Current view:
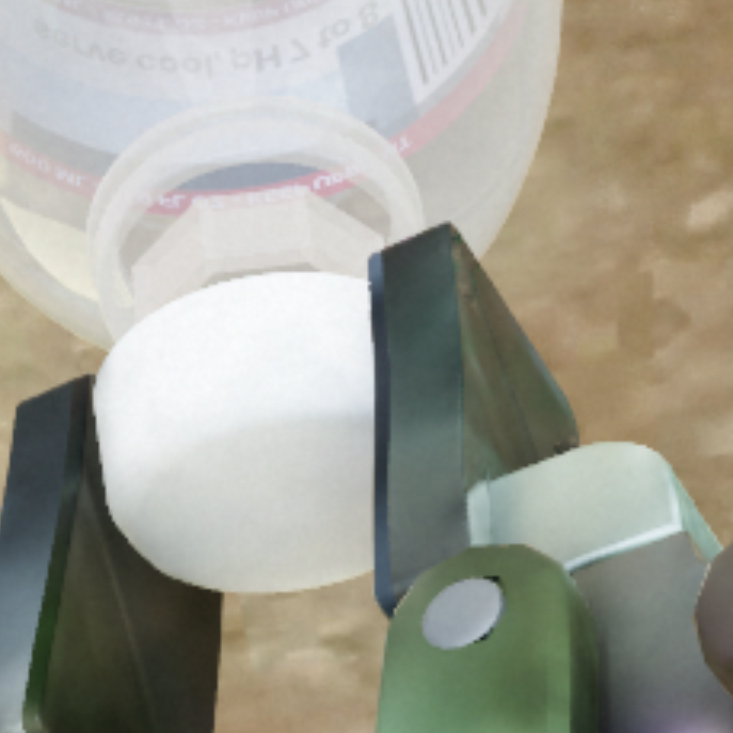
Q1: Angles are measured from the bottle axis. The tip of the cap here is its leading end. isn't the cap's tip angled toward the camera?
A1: yes
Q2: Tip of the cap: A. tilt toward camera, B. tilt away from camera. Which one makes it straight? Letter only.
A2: B
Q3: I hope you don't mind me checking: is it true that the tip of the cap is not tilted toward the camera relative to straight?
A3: No
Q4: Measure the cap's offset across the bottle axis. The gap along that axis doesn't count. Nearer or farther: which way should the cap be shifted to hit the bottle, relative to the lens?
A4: Farther
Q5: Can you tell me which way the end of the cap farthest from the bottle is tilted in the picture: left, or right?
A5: Right
